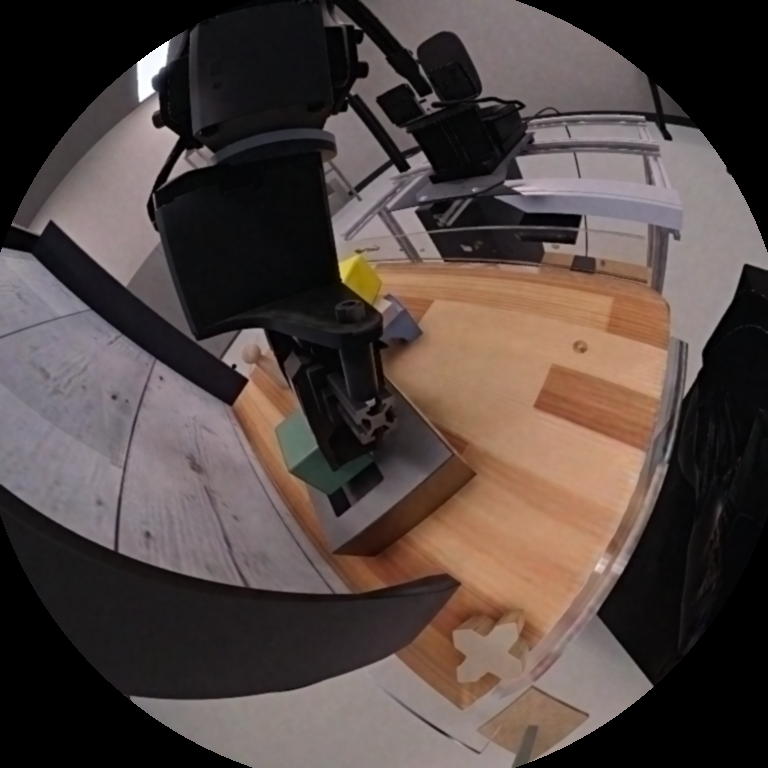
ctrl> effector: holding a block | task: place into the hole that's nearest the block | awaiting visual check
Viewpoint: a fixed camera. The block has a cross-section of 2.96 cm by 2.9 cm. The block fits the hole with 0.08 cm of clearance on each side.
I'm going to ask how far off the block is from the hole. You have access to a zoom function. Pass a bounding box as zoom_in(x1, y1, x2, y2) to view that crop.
zoom_in(220, 390, 440, 610)
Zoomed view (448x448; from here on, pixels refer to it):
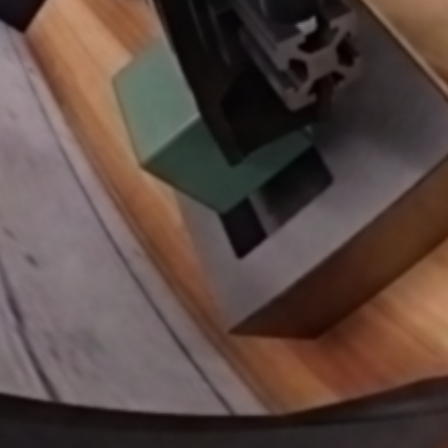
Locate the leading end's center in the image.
(246, 138)
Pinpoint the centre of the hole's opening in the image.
(259, 172)
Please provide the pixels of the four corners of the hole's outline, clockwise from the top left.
(197, 164), (279, 88), (335, 180), (238, 261)
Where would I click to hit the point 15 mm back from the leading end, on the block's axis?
(210, 110)
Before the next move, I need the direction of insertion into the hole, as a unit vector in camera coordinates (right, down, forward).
[0.53, 0.50, 0.68]
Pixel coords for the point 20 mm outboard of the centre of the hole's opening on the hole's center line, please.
(200, 146)
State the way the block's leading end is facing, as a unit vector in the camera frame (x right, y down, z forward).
[0.43, 0.60, 0.68]
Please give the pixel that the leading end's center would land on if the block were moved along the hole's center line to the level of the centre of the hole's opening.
(251, 141)
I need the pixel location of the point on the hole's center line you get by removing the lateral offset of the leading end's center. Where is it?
(253, 170)
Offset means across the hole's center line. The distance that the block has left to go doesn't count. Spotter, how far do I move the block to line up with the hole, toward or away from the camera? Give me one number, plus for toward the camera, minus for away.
+6.5 mm
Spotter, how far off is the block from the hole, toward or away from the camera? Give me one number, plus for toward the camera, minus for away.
-6.5 mm
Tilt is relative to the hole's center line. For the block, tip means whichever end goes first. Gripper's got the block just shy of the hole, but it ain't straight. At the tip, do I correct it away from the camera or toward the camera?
Toward
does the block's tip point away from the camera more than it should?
yes
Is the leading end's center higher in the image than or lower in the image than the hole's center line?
higher
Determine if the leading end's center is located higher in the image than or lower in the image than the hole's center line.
higher
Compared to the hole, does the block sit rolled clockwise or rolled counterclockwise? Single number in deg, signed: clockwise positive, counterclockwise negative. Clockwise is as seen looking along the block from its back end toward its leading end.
-3
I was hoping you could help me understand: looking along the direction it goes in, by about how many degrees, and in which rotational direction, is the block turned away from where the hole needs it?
3° counterclockwise
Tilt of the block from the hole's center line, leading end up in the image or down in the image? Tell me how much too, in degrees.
down, 8°
